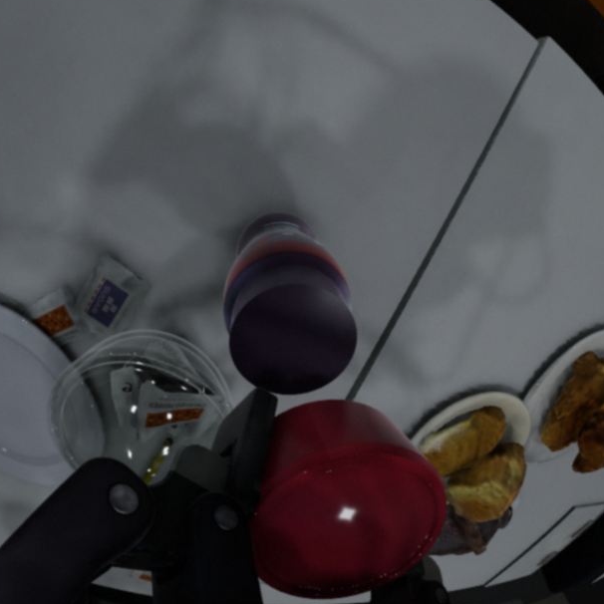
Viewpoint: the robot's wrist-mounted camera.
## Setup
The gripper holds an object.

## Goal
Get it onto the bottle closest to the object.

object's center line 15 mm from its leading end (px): (338, 508)
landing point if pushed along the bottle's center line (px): (308, 402)
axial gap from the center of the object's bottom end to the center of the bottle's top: 34.7 mm
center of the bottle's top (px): (294, 344)
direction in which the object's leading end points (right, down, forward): [-0.30, -0.27, 0.92]
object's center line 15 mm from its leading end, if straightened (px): (335, 519)
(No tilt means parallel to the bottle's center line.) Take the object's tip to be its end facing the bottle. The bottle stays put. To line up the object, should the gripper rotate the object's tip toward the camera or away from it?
Rotate the tip 15° toward the camera.
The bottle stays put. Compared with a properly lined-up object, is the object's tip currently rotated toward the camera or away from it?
The tip is rotated 15° away from the camera.
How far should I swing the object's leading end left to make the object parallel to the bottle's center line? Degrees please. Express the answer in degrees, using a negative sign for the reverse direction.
-5
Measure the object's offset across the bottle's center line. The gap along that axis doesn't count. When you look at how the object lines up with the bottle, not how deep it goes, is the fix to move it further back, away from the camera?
No
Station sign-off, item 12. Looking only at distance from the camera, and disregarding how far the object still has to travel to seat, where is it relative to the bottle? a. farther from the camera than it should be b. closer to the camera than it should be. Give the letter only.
a
